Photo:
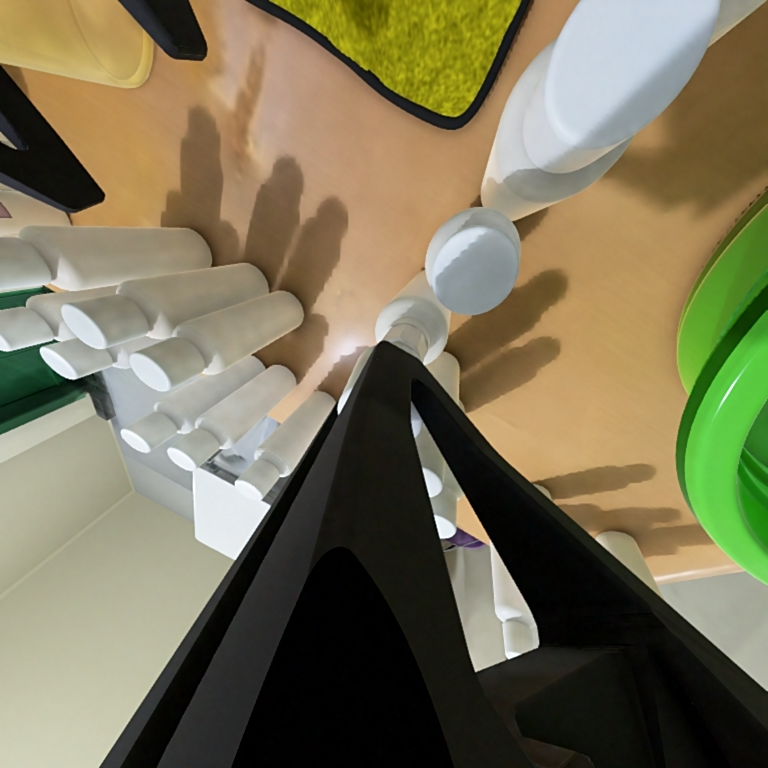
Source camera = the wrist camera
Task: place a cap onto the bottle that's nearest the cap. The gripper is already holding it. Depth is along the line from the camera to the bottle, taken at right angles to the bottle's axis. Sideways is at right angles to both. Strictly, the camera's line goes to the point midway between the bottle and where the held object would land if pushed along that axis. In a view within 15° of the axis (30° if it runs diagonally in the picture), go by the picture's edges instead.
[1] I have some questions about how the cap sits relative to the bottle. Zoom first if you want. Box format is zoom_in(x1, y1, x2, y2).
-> zoom_in(320, 310, 430, 420)
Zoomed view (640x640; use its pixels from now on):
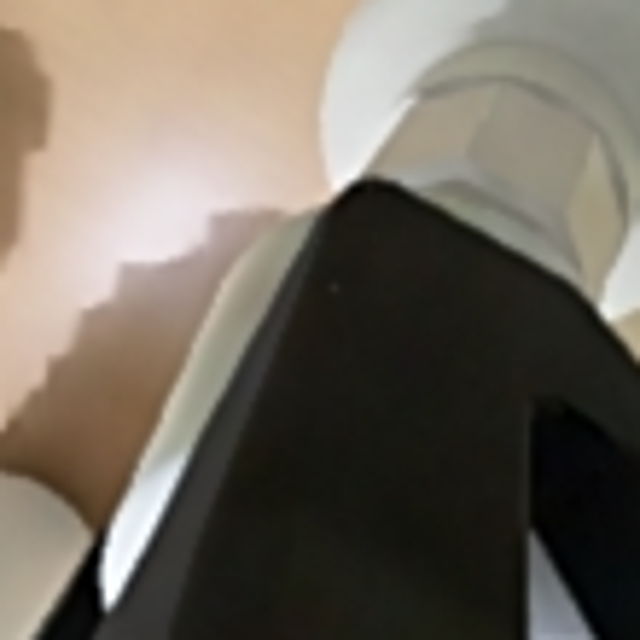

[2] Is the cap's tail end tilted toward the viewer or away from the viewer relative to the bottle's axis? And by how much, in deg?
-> 1° away

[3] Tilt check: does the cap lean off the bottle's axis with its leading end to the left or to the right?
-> Left

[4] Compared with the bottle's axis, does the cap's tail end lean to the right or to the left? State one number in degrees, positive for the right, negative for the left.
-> +7
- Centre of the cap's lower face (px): [410, 376]
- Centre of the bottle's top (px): [449, 293]
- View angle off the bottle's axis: 29°
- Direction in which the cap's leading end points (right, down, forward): [0.16, -0.59, 0.79]
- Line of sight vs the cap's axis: 35°
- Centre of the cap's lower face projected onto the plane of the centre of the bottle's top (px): [454, 286]
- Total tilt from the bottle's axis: 7°
